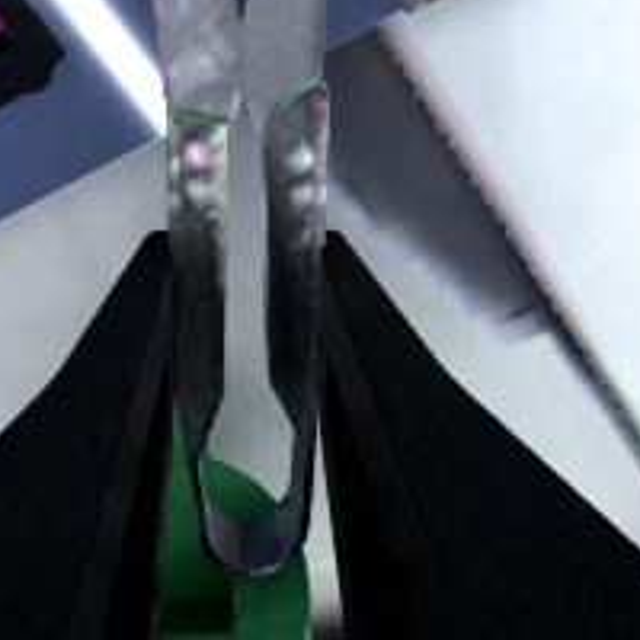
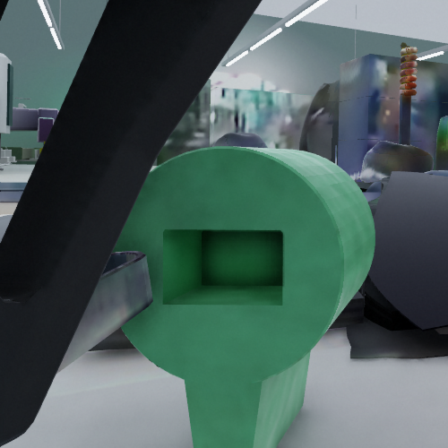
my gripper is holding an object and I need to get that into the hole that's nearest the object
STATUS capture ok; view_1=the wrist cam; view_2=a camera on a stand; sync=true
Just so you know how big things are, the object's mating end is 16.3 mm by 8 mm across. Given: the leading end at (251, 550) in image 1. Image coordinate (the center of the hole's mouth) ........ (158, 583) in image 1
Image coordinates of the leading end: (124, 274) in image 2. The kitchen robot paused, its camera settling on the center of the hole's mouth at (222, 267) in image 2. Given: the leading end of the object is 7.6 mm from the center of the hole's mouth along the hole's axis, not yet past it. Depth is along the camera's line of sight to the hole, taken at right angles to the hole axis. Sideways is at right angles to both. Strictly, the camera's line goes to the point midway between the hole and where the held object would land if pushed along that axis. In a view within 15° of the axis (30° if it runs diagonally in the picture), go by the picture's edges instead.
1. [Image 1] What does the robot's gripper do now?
Tilt the object's back end 4 degrees towards the camera, pivoting on its leading end. Turn it 6 degrees clockwise, as seen from its back end. Shift the object 14 mm left. Then push it straight in.
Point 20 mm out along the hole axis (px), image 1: (153, 489)
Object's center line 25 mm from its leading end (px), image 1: (250, 412)
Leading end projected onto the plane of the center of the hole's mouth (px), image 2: (148, 265)
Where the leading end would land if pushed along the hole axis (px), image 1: (251, 584)
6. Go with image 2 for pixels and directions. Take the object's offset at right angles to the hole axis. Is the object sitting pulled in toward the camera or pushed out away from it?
Pushed out away from the camera, 13 mm.
